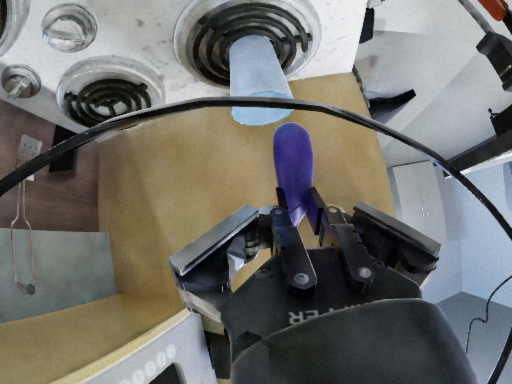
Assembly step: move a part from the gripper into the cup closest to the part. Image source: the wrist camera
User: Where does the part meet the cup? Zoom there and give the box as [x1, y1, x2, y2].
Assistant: [190, 80, 370, 260]
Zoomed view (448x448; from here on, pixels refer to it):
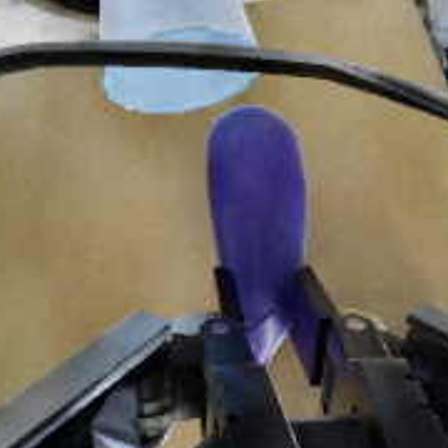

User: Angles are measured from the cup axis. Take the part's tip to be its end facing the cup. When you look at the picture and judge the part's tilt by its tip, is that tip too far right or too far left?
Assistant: The tip is too far right.

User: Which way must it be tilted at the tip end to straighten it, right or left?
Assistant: left

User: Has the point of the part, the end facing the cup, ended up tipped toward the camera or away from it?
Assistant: Toward the camera

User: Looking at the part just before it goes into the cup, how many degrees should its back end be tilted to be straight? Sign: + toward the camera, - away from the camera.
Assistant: +10°

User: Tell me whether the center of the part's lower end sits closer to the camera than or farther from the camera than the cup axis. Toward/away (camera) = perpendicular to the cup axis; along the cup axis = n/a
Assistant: farther

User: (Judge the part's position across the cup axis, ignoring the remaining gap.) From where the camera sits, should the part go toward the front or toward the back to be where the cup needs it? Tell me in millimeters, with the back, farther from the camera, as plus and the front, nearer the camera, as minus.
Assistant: -18.7 mm

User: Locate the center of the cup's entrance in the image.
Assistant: [182, 75]

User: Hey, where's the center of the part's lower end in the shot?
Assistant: [247, 106]

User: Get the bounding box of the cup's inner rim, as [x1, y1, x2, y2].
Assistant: [105, 30, 259, 112]

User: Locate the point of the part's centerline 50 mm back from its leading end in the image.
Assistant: [261, 260]

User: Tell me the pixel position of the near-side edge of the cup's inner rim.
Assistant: [168, 33]

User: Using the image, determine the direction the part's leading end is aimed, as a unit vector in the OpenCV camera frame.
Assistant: [-0.07, -1.00, -0.02]

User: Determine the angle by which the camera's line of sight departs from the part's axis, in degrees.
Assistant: 74°

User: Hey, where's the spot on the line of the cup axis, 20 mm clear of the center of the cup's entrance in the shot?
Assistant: [193, 134]

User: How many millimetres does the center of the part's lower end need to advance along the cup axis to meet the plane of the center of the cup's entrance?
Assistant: 5.2 mm

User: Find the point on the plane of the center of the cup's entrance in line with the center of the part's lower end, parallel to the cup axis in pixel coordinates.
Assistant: [243, 93]
